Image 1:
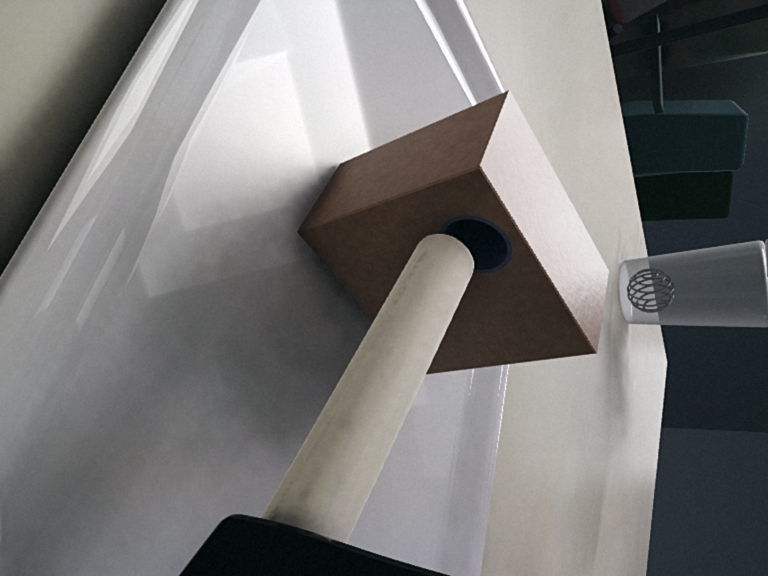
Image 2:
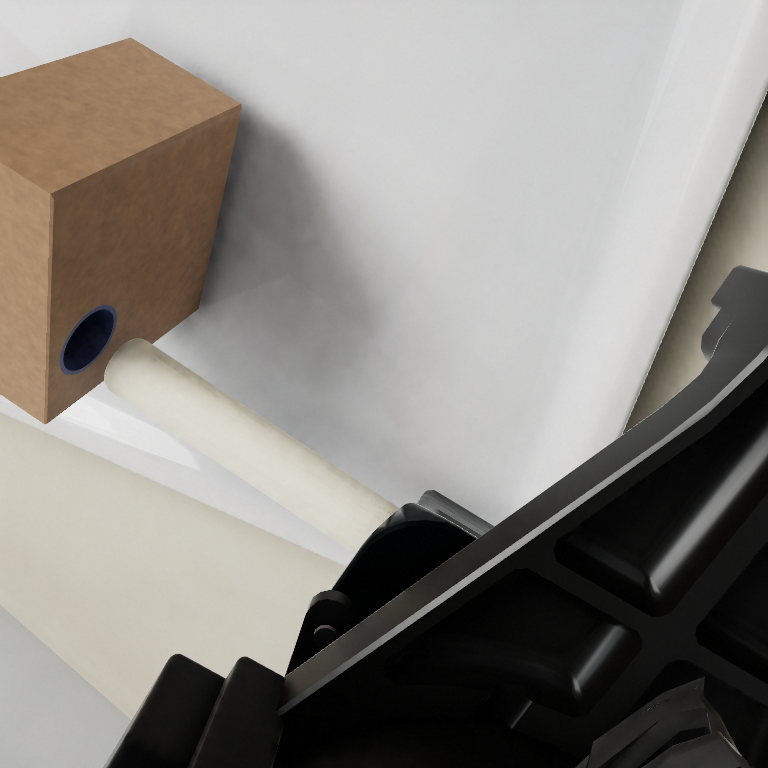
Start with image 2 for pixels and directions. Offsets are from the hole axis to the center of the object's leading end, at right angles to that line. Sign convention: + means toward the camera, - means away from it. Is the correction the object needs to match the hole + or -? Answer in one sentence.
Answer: The correction is +.
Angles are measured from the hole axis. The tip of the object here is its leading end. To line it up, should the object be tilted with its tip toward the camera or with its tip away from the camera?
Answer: Tilt it 5° with its tip away from the camera.
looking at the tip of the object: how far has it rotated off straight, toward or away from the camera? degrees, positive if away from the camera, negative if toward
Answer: -5°
